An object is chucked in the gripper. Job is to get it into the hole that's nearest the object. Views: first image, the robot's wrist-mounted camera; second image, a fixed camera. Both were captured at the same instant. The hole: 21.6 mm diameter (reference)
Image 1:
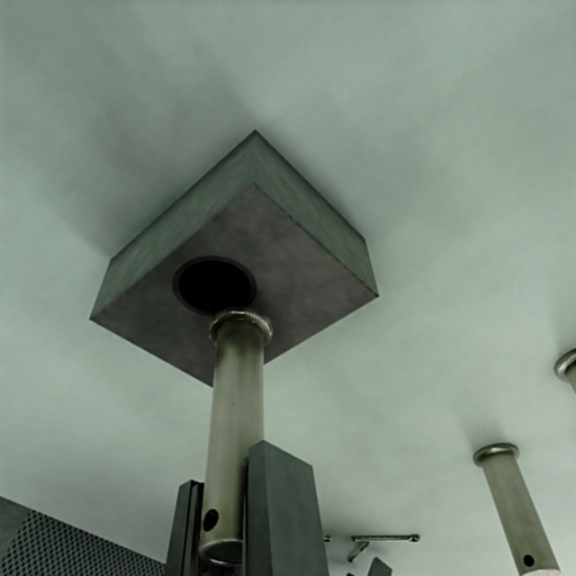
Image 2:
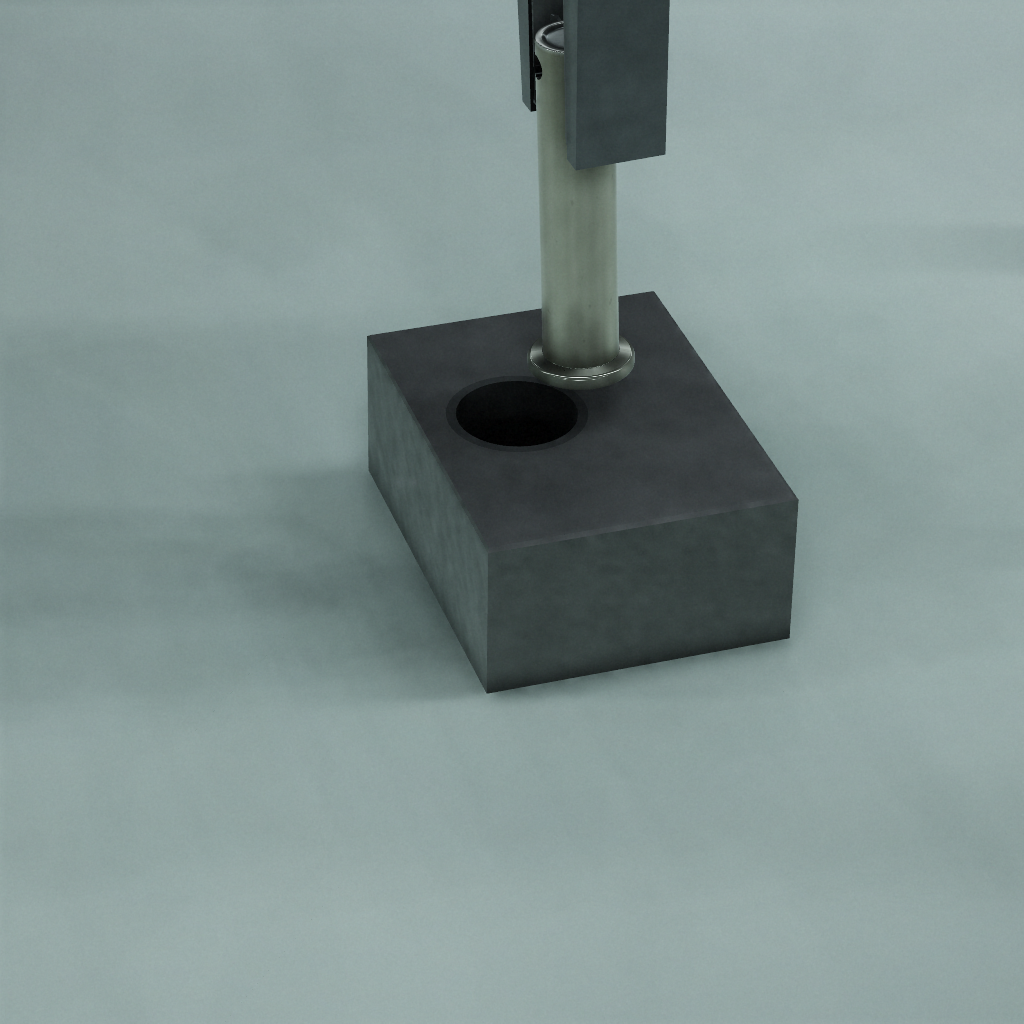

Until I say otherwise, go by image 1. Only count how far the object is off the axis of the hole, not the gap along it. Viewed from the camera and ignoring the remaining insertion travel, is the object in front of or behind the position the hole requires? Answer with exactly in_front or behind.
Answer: behind
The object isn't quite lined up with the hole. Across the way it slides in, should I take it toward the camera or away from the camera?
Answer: toward
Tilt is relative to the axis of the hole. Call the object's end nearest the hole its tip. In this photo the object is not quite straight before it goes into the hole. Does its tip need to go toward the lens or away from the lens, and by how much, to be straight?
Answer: Toward the lens, 2.8°
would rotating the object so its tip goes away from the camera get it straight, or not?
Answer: no
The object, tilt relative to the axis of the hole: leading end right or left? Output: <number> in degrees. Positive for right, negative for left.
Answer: -0.3
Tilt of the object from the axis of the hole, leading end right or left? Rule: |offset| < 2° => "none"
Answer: none
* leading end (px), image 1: [240, 328]
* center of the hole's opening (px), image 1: [214, 288]
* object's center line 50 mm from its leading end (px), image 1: [234, 489]
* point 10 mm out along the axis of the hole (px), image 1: [212, 312]
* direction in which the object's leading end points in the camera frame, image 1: [-0.05, -0.65, 0.76]
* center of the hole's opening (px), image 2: [517, 413]
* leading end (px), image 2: [581, 364]
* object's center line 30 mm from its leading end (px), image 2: [577, 213]
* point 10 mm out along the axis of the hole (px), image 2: [517, 365]
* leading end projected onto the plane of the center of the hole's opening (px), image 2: [580, 404]
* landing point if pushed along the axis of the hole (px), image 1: [241, 308]
